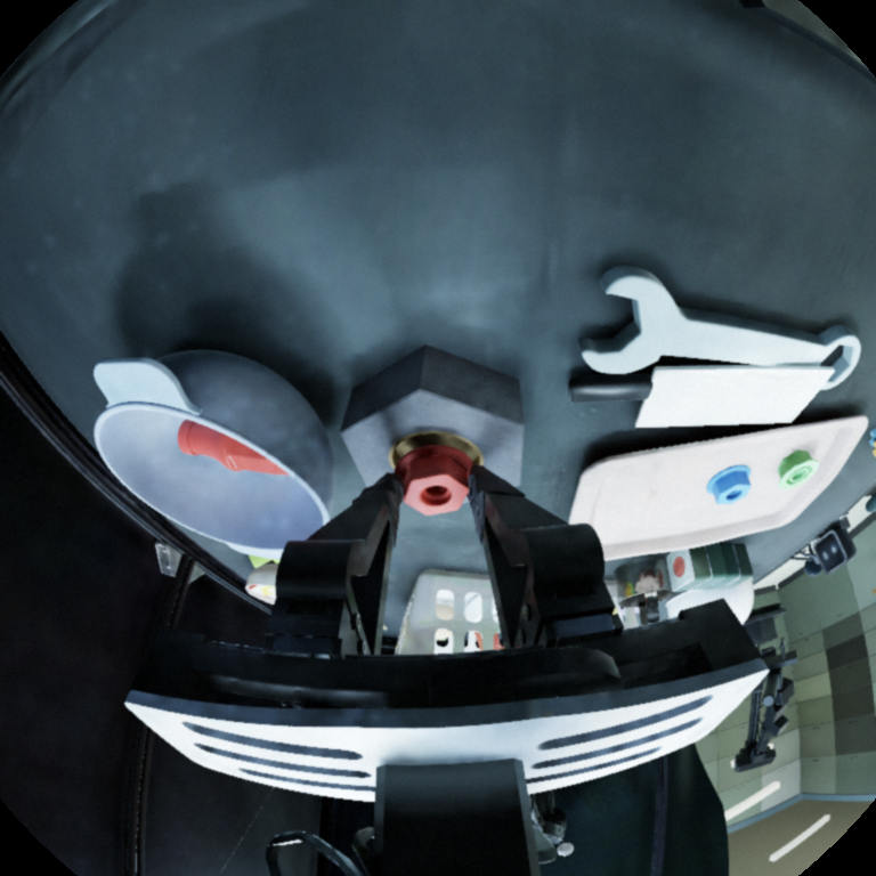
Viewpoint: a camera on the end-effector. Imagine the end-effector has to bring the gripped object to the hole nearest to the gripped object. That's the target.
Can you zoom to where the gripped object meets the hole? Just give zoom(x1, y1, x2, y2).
zoom(340, 370, 520, 550)
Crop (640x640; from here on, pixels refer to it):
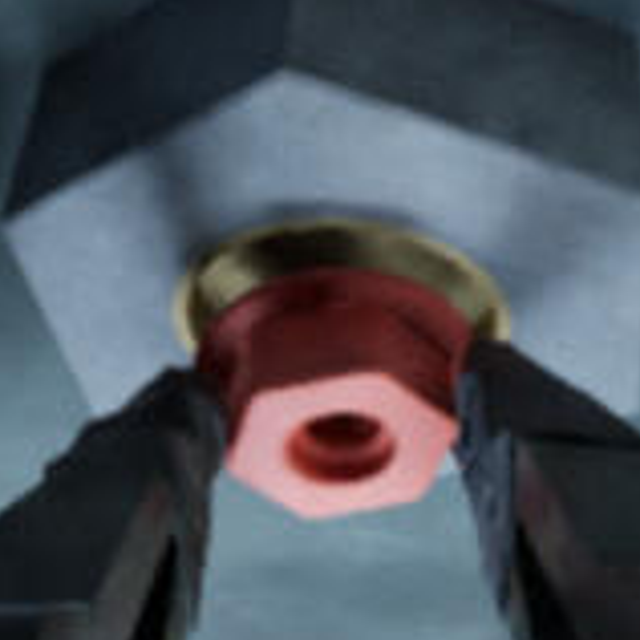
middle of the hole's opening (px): [341, 327]
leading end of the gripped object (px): [336, 368]
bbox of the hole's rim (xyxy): [186, 228, 496, 410]
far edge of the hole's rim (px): [334, 410]
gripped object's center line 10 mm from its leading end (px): [340, 431]
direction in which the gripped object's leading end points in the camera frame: [-0.05, -0.67, 0.74]
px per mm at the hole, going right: 8.2
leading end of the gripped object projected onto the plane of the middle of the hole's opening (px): [339, 328]

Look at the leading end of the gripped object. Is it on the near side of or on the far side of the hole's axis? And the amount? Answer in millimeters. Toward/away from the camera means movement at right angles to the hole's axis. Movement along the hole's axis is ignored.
far side, 0.2 mm

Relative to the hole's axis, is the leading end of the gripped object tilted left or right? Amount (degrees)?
left, 6°

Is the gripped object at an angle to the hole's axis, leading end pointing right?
no

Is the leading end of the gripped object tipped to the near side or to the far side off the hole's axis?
far side

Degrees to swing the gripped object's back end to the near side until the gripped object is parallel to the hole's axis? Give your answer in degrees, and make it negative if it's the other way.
-9
